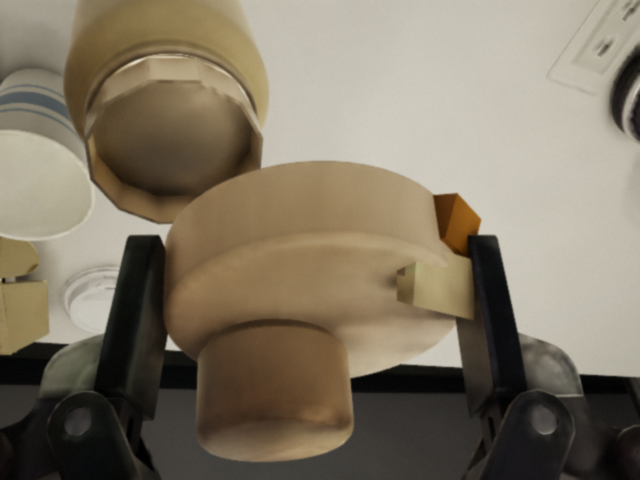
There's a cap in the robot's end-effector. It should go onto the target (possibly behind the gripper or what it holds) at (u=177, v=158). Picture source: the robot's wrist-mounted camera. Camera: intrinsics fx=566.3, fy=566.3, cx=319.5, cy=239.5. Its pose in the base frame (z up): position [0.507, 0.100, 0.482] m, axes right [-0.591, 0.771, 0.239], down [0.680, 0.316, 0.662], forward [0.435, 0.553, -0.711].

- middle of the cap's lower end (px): (311,255)
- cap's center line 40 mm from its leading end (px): (322,401)
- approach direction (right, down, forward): [-0.24, -0.66, 0.71]
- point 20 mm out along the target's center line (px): (180,189)
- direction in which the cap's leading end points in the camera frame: [-0.07, -0.81, 0.59]
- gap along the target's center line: 0.0829 m
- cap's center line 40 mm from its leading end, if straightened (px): (353,381)
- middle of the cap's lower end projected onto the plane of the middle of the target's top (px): (260,103)
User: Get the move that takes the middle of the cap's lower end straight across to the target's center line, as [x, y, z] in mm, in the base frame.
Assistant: [35.5, -15.1, 0.0]
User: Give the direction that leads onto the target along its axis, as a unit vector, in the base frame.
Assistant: [0.00, 0.00, -1.00]
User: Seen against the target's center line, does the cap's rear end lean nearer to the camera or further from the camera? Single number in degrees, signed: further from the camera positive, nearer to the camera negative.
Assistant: 11
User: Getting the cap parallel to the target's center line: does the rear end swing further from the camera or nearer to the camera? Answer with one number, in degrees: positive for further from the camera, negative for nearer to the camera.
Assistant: -11
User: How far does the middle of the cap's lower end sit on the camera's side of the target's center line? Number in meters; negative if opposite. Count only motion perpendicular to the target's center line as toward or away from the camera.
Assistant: 0.0170
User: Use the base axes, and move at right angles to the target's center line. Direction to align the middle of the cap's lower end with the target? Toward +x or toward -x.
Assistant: +x
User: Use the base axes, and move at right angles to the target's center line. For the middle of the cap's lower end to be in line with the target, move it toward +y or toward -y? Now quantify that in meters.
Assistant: -y, 0.0151 m
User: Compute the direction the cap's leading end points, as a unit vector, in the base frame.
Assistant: [-0.25, 0.01, -0.97]
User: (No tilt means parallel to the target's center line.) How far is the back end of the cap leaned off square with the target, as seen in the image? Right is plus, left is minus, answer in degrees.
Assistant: -10°
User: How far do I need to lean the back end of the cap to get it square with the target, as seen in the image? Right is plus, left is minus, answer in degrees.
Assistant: 10°
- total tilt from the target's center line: 15°
